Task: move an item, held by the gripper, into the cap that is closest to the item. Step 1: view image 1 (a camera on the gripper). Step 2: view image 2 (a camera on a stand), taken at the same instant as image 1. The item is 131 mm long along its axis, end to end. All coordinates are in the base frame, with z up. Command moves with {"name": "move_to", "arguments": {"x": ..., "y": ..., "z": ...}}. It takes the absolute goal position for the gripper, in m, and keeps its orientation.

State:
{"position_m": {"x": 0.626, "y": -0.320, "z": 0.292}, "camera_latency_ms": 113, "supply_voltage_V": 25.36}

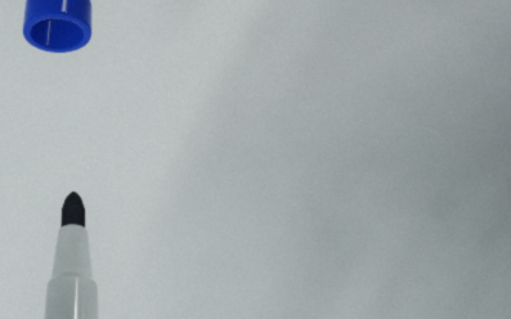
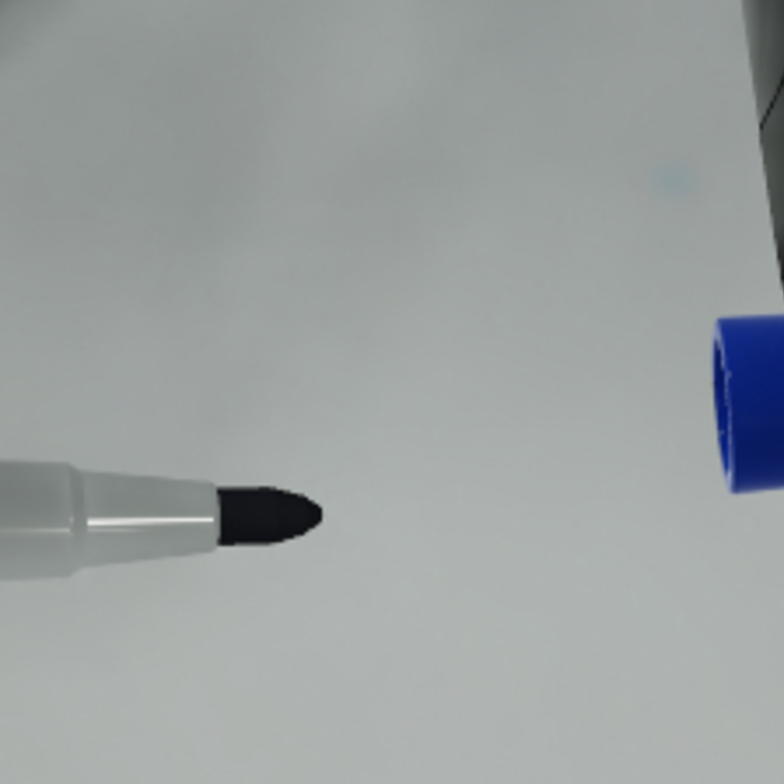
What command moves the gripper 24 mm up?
{"name": "move_to", "arguments": {"x": 0.626, "y": -0.320, "z": 0.316}}
